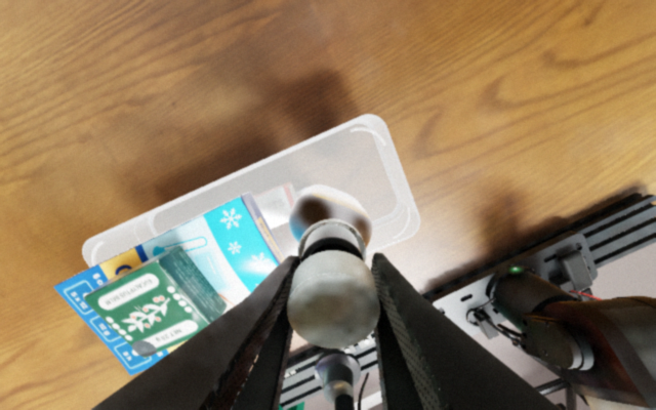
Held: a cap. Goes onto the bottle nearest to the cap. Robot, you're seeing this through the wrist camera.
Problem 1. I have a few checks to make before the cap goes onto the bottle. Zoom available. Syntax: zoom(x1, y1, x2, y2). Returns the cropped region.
zoom(260, 200, 400, 340)
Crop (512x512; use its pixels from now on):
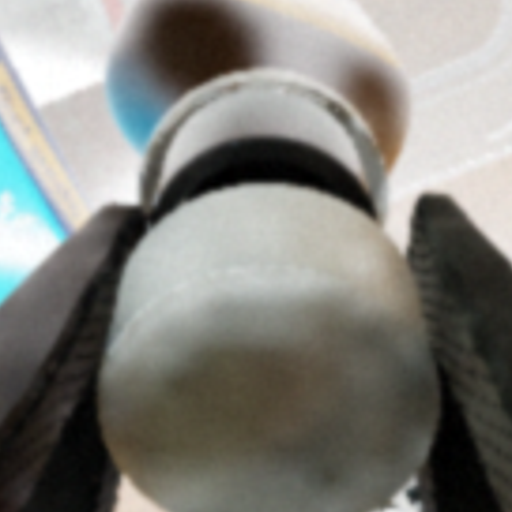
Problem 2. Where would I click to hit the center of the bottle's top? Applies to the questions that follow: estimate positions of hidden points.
[264, 247]
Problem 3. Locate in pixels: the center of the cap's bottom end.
[267, 316]
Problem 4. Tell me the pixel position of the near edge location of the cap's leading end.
[263, 182]
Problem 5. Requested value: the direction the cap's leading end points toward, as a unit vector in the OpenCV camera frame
[0.02, -0.31, 0.95]
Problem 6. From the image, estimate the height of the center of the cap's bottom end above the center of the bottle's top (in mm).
4 mm
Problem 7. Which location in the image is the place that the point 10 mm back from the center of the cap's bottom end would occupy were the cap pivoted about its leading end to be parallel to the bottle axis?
[269, 375]
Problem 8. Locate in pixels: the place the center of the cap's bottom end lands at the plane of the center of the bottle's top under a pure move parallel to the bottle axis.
[267, 295]
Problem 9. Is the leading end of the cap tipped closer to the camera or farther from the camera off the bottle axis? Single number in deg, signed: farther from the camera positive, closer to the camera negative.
-6
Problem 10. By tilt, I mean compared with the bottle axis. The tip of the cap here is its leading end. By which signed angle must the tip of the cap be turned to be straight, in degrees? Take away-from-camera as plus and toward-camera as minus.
+6°
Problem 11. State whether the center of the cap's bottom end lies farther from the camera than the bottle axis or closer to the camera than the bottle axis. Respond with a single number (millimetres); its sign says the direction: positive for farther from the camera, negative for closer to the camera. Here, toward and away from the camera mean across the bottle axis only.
+6
